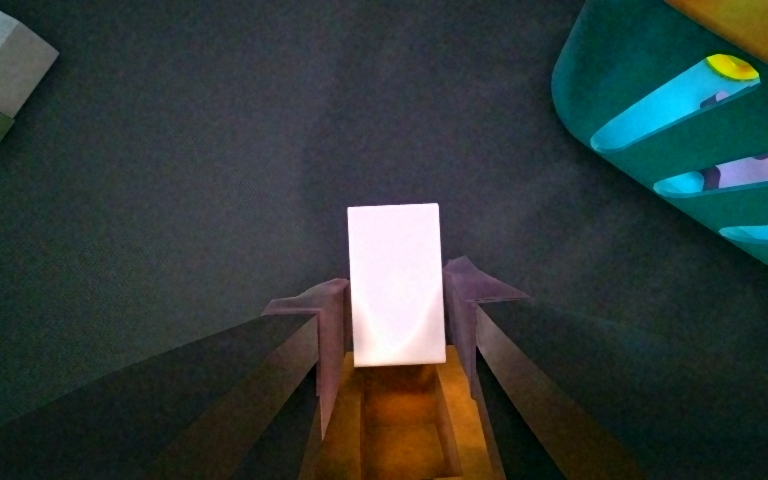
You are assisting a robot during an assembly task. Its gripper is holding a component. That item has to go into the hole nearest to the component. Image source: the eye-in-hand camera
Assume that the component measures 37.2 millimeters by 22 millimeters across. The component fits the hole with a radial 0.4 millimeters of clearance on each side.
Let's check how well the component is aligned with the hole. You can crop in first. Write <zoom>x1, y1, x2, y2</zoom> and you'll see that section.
<zoom>280, 120, 640, 480</zoom>
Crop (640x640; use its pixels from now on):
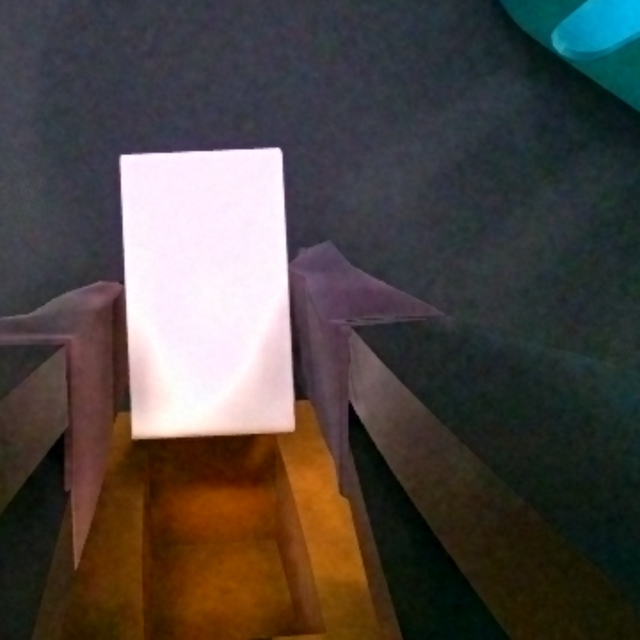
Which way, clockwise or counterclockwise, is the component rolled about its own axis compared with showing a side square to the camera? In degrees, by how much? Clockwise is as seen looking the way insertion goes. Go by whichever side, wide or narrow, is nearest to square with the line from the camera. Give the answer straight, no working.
Counterclockwise, 1.7 degrees
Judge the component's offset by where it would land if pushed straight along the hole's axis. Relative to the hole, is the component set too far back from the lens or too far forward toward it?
Too far back from the lens, 12 mm.
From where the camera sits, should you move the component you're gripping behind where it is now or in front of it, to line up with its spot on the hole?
In front
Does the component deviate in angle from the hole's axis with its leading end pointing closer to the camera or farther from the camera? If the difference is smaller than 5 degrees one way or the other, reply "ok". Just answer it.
Closer
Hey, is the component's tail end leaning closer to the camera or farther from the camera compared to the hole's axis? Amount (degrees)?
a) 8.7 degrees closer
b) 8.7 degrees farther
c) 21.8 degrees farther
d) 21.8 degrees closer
c
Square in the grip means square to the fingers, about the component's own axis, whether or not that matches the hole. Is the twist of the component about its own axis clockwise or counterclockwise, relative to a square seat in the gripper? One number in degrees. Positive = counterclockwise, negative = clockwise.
4.0
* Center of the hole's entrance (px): (221, 522)
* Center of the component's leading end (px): (208, 405)
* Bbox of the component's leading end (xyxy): [131, 378, 296, 443]
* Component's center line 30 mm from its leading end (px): (199, 211)
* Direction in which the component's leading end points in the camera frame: [0.04, 1.00, -0.03]
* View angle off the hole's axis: 46.8 degrees
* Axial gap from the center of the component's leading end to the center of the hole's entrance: 0.012 m
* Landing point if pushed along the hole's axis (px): (210, 467)
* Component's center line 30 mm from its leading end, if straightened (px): (200, 224)
